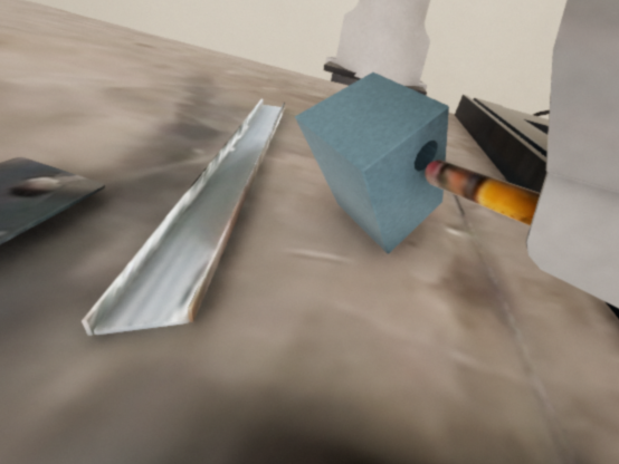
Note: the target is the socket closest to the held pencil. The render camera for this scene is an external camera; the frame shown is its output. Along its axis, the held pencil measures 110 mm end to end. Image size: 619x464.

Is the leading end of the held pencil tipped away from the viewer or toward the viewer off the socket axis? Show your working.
If it were straight, the held pencil would be seen about 65° from end-on
It's seen about 59° from end-on
Its back end leans 65 - 59 = 6° toward the viewer, so its leading end points away from the viewer
Answer: Away
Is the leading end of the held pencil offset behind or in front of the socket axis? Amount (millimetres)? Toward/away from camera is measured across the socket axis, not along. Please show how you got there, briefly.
Leading end at [430, 170], socket at [426, 156]
Gap along the axis ≈ 3.1 mm
Pushed straight in, it lands at [423, 165]
Its miss has a component of 2.5 px away from the viewer
Scale that way ≈ 1.42 px/mm
Offset = 2.5 / 1.42 = 1.8 mm
Answer: Behind, 1.8 mm
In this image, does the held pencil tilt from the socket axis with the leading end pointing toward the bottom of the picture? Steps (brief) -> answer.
Leading end at [430, 170]
20 mm back along its center line: [490, 192]
If it were straight, that would be at [485, 206]
The difference has a component of 14.1 px toward the top of the picture
At about 3.68 px/mm, that's 14.1 / 3.68 = 3.8 mm
Its back end leans asin(3.8 / 20) = 11° that way, so its leading end points toward the bottom of the picture
Answer: Yes
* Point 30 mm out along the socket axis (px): [515, 211]
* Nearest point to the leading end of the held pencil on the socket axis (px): [433, 160]
